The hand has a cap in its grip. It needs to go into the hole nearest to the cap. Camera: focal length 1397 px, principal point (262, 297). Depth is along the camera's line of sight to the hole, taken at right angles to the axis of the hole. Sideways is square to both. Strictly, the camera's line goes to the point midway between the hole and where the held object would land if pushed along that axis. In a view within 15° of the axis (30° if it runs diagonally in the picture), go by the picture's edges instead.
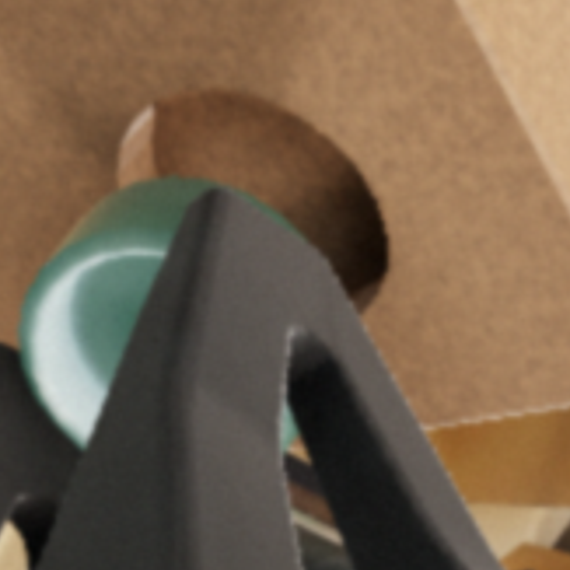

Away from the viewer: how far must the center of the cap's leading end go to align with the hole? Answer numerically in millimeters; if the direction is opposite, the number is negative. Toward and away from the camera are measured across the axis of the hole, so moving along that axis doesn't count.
-5.1
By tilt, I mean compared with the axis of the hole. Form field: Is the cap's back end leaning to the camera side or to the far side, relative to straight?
The back end leans 15° to the camera side.
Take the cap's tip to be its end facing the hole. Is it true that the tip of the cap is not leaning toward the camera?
Yes
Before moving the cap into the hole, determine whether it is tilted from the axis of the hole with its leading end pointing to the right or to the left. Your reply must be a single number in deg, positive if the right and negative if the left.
-4
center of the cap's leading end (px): (195, 307)
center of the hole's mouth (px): (248, 220)
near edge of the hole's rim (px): (317, 128)
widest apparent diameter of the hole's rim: 300 px
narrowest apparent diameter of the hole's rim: 212 px
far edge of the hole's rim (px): (189, 298)
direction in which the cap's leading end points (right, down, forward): [0.24, -0.48, 0.84]
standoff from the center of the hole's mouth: 8.9 mm
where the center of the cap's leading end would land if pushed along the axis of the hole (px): (235, 254)
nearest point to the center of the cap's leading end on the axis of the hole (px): (207, 272)
